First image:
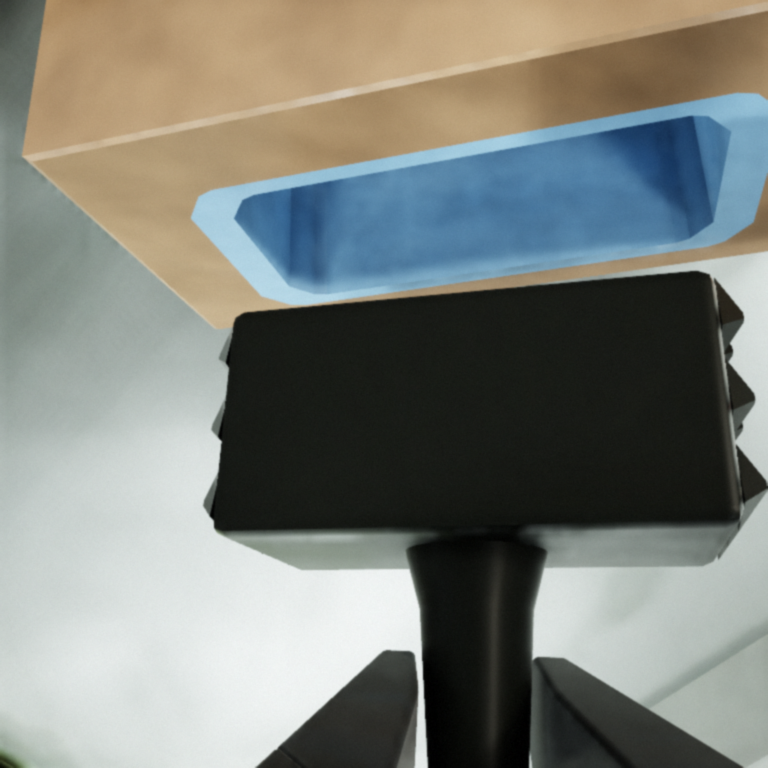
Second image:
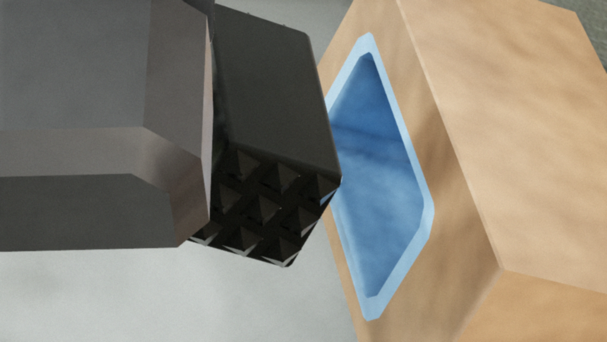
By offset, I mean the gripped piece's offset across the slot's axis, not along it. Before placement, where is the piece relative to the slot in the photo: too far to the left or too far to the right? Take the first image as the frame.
It's too far to the left.

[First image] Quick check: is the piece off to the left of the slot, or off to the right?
It's off to the left.

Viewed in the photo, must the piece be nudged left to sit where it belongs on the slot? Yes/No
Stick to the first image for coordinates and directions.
No

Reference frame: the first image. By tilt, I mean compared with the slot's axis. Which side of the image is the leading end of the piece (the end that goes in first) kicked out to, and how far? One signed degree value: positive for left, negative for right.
-3°

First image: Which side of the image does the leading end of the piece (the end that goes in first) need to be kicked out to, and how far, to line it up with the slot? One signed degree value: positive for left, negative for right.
3°
